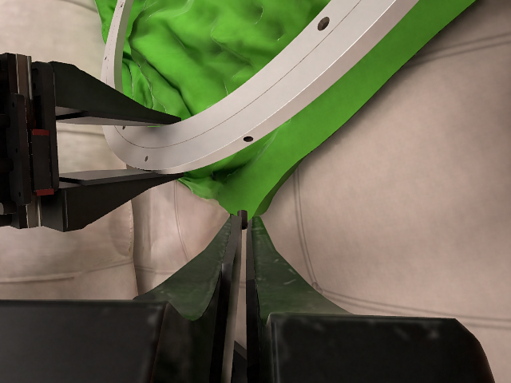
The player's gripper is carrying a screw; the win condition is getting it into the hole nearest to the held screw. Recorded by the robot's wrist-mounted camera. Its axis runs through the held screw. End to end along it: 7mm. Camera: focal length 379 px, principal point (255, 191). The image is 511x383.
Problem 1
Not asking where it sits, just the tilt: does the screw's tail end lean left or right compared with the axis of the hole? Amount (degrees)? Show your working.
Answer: Leading end at (242, 212)
10 mm back along its center line: (242, 234)
If it were straight, that would be at (242, 235)
The difference has a component of 0.1 px left
At about 2.5 px/mm, that's 0.1 / 2.5 = 0.0 mm
Its tail end leans asin(0.0 / 10) = 0° that way
So: 0°
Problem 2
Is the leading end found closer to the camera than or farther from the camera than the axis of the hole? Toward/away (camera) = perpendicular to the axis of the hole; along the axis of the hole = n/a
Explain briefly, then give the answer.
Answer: Leading end at (242, 212), hole at (248, 139)
Gap along the axis ≈ 32.8 mm
Pushed straight in, it lands at (240, 144)
Its miss has a component of 5.4 px farther from the camera
Scale that way ≈ 1.24 px/mm
Offset = 5.4 / 1.24 = 4.4 mm
So: Farther
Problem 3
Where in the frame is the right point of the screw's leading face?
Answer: (247, 212)
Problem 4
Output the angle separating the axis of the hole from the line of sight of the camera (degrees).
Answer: 57°
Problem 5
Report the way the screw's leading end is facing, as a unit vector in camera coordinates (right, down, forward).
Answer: [-0.03, -0.87, 0.49]
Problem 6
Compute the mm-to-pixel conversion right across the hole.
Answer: 2.3
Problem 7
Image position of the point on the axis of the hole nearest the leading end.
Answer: (250, 207)
